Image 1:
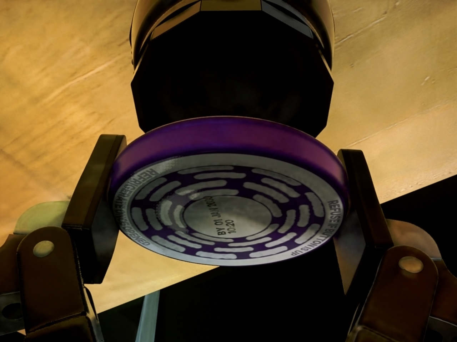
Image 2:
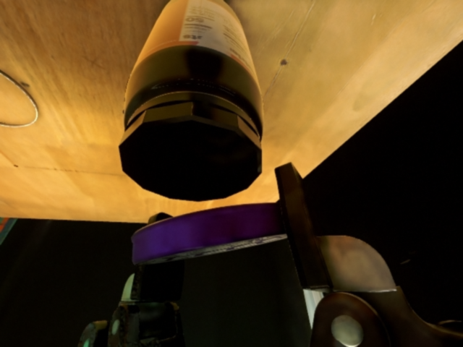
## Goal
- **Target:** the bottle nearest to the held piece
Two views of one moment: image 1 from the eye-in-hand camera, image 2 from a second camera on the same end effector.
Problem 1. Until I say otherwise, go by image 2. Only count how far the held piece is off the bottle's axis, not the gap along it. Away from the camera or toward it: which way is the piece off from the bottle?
away
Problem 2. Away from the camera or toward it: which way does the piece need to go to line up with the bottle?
toward
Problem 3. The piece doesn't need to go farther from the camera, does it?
No, it doesn't.
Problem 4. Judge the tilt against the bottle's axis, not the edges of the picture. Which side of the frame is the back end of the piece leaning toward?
Right
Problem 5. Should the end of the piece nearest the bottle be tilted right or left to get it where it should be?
right
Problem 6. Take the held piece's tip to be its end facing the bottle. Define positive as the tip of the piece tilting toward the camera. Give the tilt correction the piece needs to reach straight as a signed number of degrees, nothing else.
-9
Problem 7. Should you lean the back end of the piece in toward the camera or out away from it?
toward
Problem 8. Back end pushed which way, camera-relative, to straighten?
Toward the camera.
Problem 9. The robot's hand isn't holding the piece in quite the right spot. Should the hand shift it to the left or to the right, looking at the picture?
It should shift it to the left.
